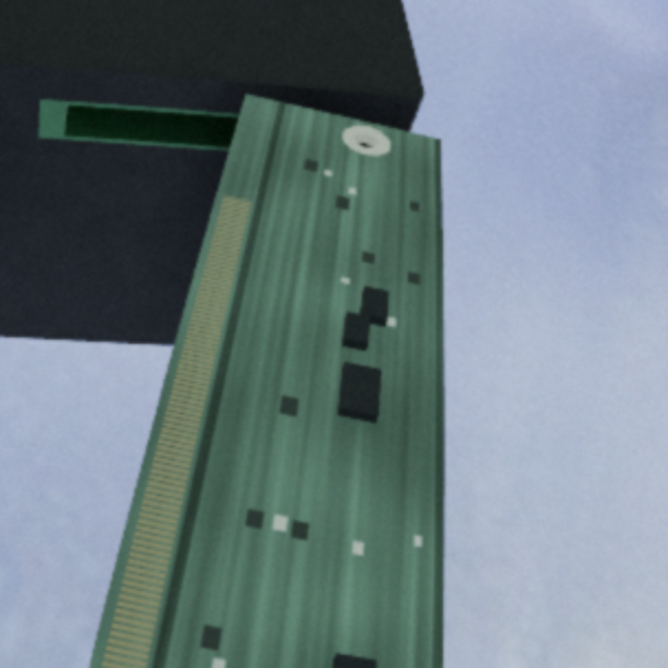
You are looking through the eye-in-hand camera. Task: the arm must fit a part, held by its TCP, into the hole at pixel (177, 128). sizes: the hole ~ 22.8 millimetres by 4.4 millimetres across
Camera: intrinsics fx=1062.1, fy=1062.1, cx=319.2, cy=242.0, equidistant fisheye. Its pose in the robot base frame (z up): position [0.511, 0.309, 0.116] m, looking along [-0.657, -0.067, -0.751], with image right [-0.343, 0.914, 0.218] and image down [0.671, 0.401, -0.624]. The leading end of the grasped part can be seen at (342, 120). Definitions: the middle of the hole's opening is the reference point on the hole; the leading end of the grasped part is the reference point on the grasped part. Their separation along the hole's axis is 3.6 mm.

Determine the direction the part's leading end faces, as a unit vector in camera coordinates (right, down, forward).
[0.08, -0.60, 0.80]
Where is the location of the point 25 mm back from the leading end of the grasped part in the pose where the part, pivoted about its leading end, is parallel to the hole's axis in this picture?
(375, 335)
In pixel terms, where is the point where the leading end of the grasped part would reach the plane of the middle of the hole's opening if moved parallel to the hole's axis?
(338, 95)
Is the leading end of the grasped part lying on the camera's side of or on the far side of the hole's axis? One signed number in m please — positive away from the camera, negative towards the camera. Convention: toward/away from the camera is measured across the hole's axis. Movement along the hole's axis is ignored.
-0.003
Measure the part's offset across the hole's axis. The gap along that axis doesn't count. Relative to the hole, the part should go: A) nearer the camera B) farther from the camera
B
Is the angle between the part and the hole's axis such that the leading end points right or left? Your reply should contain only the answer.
right
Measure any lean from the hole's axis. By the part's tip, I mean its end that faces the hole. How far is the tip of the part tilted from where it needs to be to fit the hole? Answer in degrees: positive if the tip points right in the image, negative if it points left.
+9.9°
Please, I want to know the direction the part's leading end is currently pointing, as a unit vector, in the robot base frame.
[-0.95, -0.22, -0.21]
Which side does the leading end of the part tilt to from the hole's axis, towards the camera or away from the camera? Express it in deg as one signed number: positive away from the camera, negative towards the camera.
14.8
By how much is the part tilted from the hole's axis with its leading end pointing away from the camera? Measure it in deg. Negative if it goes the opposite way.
14.8
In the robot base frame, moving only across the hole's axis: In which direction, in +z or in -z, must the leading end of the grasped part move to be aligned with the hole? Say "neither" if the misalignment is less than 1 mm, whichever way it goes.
-z
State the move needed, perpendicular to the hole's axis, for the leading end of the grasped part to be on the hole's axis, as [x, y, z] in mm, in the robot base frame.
[6.7, -13.7, -6.6]
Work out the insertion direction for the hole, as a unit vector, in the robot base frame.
[-0.90, -0.44, 0.00]
